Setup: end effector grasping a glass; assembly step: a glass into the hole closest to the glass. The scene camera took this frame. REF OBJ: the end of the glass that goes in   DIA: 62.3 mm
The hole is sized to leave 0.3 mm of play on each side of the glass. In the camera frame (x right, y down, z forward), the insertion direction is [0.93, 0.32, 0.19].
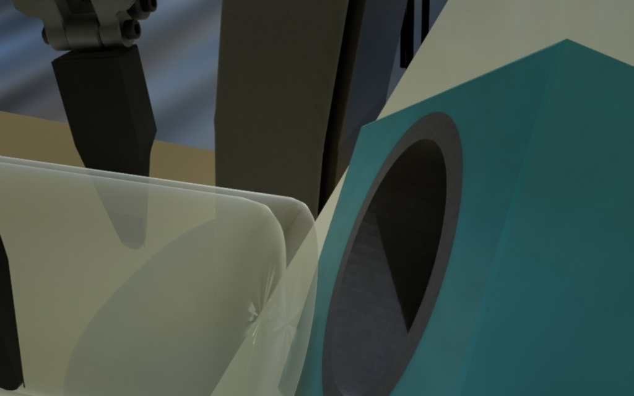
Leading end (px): (291, 323)
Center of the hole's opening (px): (382, 264)
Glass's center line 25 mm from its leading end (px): (198, 307)
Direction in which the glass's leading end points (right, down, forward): [0.97, 0.14, -0.21]
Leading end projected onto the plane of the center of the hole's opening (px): (341, 339)

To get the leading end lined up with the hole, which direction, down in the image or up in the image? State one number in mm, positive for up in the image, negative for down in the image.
20.2

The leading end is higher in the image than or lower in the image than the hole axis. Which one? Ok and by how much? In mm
20.2 mm lower

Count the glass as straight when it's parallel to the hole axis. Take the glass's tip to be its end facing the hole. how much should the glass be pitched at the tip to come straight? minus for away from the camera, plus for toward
-25°

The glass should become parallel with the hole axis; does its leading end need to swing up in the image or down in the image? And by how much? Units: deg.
8° down

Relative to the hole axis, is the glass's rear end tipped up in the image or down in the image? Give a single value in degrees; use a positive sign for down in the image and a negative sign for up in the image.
8

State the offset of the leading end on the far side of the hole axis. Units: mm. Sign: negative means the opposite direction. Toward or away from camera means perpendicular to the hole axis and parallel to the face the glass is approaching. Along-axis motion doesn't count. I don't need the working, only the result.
14.5
